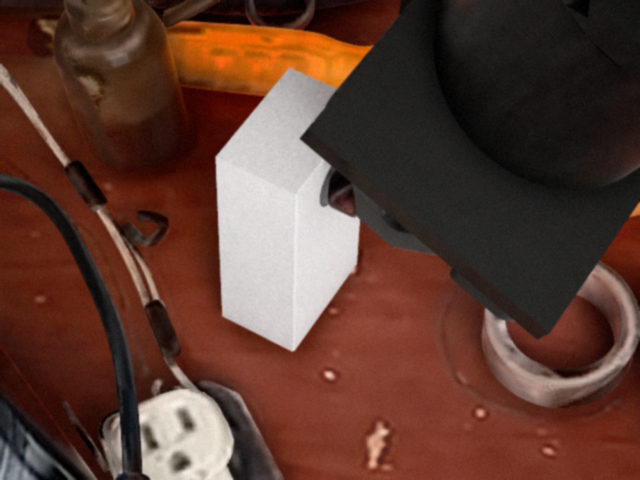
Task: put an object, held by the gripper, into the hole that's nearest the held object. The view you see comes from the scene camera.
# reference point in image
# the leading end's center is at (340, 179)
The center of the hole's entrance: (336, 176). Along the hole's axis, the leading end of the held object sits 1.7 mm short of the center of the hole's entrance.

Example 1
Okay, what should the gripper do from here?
Swing the object's tail end 4 degrees further from the camera, pivoting on its leading end. Shift the object 2 mm further from the camera. Then push it straight in.
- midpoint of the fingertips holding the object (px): (388, 204)
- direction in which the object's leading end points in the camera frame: [-0.83, -0.42, 0.36]
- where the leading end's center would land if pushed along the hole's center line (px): (334, 177)
